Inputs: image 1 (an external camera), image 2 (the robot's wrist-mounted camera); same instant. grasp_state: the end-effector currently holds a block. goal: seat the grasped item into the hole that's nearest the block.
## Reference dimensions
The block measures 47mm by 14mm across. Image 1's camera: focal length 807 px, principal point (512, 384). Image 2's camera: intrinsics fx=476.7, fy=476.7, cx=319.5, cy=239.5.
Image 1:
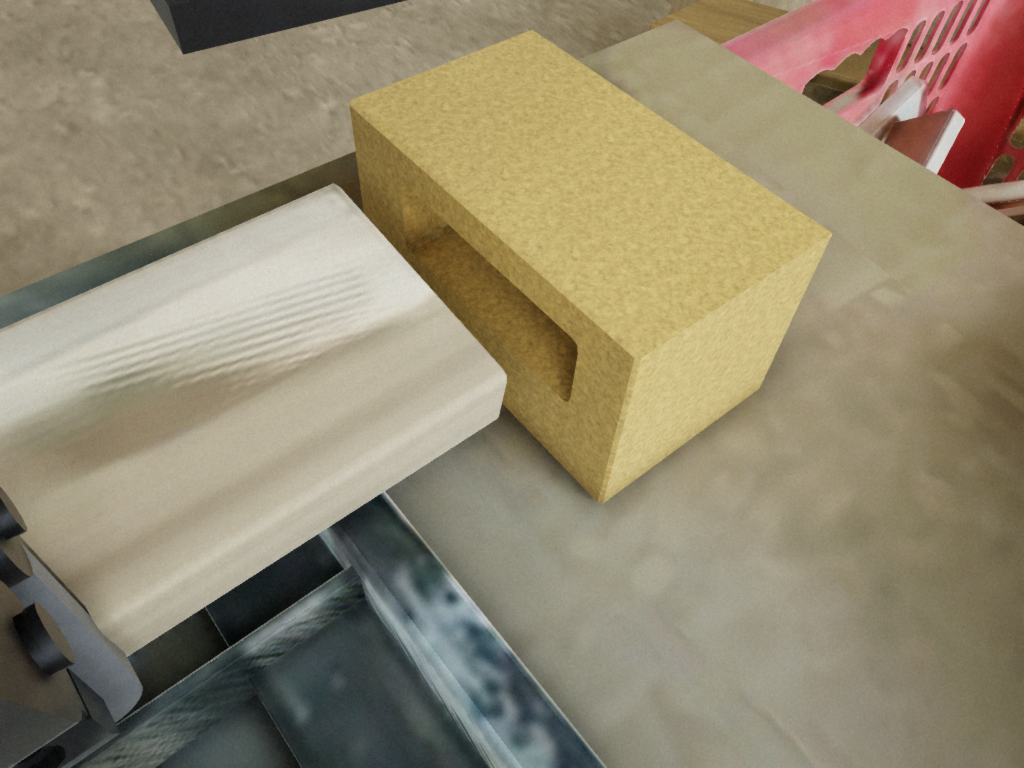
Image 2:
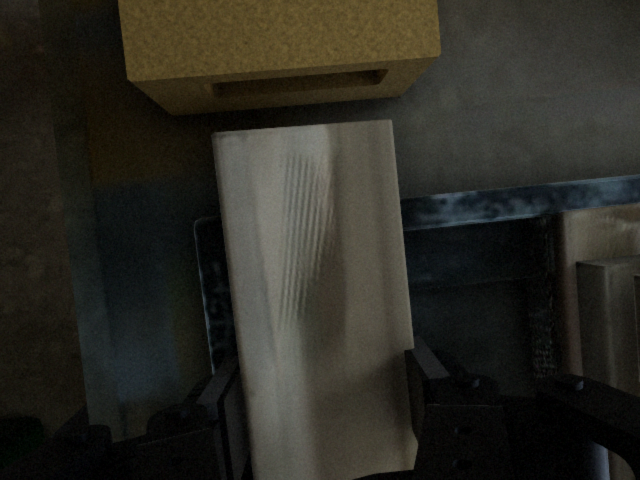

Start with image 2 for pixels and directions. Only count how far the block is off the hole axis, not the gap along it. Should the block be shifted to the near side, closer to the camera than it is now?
No
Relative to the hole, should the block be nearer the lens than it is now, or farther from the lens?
Farther
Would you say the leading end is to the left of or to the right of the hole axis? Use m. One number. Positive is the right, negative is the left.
0.0000
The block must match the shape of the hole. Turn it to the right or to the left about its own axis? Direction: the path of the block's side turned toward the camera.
left
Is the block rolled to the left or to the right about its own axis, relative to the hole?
right
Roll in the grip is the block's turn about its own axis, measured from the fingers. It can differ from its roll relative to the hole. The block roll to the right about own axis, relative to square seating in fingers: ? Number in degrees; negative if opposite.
11
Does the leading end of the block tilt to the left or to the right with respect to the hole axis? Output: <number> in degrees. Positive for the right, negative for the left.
-1
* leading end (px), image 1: (415, 298)
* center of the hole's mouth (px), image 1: (481, 289)
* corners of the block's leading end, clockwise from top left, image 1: (334, 178), (510, 375), (499, 421), (338, 235)
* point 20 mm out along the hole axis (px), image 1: (386, 340)
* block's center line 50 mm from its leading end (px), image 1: (119, 456)
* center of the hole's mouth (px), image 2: (297, 84)
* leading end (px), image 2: (301, 130)
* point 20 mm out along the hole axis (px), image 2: (304, 156)
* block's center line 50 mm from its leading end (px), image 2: (321, 314)
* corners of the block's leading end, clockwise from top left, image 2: (210, 132), (393, 118), (377, 128), (212, 141)
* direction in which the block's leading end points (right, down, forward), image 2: [-0.11, -0.99, -0.06]
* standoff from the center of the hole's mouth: 0.0136 m
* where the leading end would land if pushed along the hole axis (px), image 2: (296, 78)
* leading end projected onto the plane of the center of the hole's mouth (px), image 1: (481, 263)
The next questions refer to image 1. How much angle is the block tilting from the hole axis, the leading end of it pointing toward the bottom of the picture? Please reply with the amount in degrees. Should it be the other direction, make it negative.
0
